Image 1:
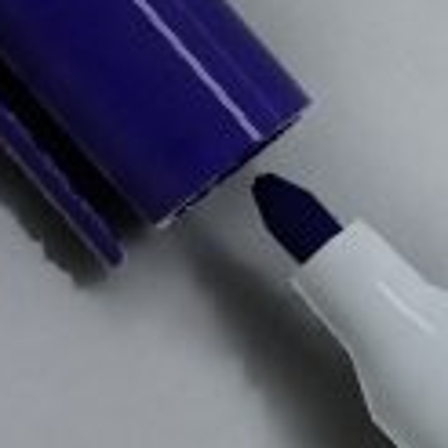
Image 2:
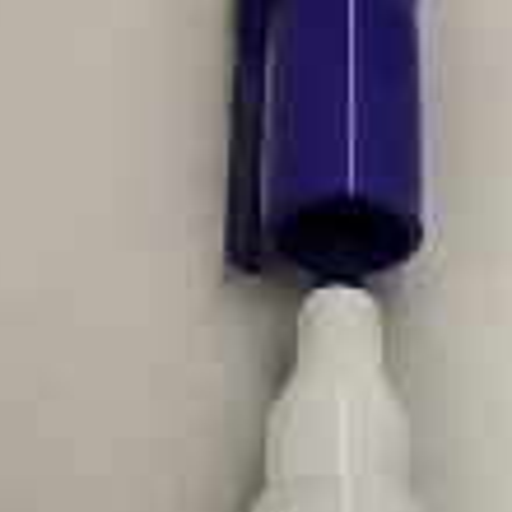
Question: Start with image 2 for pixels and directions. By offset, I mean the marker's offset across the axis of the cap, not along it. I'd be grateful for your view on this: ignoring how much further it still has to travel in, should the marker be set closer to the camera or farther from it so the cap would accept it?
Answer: farther

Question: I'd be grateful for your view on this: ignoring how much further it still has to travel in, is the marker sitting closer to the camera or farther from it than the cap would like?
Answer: closer

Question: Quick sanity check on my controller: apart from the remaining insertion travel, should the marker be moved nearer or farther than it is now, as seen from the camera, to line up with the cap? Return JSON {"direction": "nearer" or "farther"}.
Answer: {"direction": "farther"}

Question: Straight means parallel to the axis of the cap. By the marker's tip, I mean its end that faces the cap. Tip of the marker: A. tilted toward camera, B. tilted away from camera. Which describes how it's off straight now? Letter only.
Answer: B

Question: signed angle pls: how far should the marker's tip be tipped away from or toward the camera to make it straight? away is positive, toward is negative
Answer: -5°

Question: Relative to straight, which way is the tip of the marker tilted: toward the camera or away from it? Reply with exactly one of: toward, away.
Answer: away
